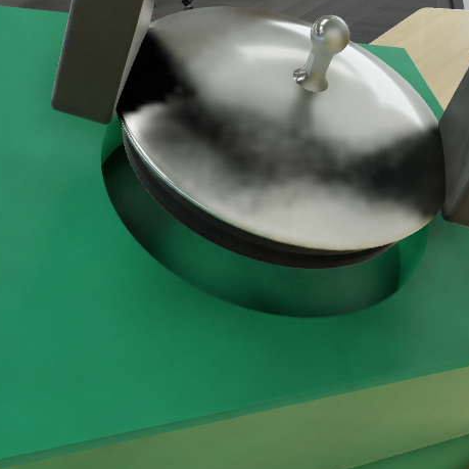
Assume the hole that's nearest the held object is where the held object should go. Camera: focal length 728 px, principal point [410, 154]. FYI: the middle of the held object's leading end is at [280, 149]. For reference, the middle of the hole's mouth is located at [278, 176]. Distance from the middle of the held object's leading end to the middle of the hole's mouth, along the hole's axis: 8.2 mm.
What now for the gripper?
Shift the held object 1.4 mm right and 3.4 mm away from the camera. Then push it straight in.
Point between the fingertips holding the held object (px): [284, 150]
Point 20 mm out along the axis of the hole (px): [321, 83]
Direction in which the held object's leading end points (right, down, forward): [-0.41, 0.70, 0.58]
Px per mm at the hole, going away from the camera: 4.1
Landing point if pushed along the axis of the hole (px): [264, 185]
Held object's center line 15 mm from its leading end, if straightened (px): [314, 74]
